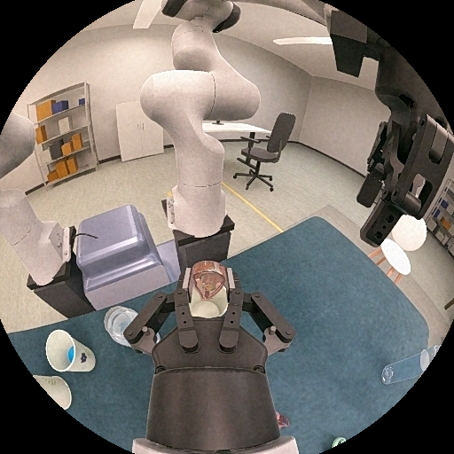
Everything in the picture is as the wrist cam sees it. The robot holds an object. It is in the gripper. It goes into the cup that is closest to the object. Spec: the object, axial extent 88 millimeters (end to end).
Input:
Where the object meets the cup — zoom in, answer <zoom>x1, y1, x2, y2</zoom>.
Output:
<zoom>150, 260, 250, 360</zoom>
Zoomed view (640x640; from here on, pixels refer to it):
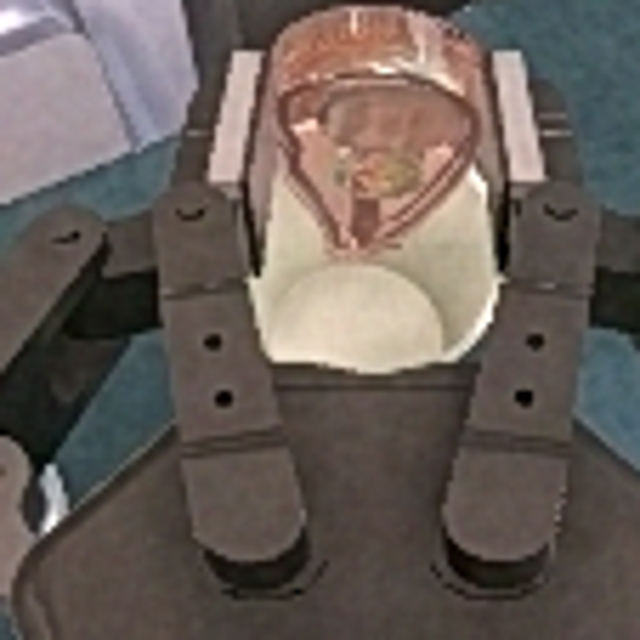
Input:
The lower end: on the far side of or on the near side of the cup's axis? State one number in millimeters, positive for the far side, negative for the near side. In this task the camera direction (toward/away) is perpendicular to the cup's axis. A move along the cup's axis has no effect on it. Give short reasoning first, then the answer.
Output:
Lower end at (349, 241), cup at (353, 246)
Gap along the axis ≈ 14.6 mm
Pushed straight in, it lands at (350, 265)
Its miss has a component of 19.2 px to the near side
Scale that way ≈ 3.62 px/mm
Offset = 19.2 / 3.62 = 5.3 mm
Answer: -5.3
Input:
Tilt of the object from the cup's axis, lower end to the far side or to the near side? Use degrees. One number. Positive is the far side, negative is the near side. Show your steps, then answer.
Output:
If it were straight, the object would be seen about 24° from end-on
It's seen about 24° from end-on
Its back end leans 24 - 24 = 0°
Answer: 0
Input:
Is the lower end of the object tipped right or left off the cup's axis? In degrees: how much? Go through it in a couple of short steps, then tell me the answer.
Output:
Lower end at (349, 241)
50 mm back along its center line: (362, 141)
If it were straight, that would be at (348, 138)
The difference has a component of 14.5 px right
At about 5.11 px/mm, that's 14.5 / 5.11 = 2.8 mm
Its back end leans asin(2.8 / 50) = 3° that way, so its lower end points left
Answer: left, 3°
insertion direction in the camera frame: [-0.10, 0.74, 0.66]
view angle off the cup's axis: 24°
